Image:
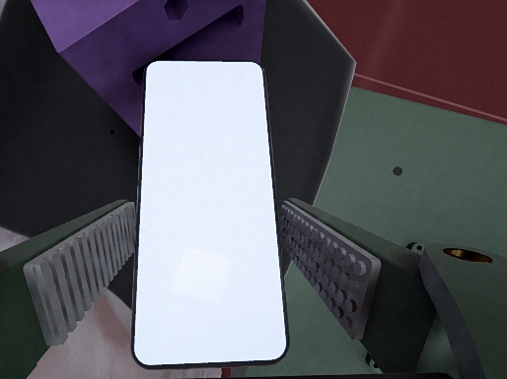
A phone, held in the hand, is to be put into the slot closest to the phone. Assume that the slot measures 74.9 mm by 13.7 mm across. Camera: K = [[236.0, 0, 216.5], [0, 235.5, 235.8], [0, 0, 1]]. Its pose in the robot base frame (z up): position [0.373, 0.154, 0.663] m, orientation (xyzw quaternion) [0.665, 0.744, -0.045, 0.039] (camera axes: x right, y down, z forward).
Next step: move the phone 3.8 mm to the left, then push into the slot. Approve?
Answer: Not yet. Swing the phone's rear end 22° to the right and 17° further from the camera, pivoting on its leading end. Turn it 11° anticlockwise, as seen from its rear end. Then make that move, and push it straight in.

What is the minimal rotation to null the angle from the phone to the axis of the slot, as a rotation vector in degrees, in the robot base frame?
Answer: [-7, 10, 25]

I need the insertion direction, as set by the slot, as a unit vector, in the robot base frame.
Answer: [-0.82, -0.57, 0.00]
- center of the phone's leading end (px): (204,64)
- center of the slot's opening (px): (188,48)
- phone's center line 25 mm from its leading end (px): (205,100)
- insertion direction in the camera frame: [-0.47, -0.88, 0.07]
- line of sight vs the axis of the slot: 50°
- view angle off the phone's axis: 41°
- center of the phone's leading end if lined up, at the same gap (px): (199,69)
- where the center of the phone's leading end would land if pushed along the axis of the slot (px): (193,43)
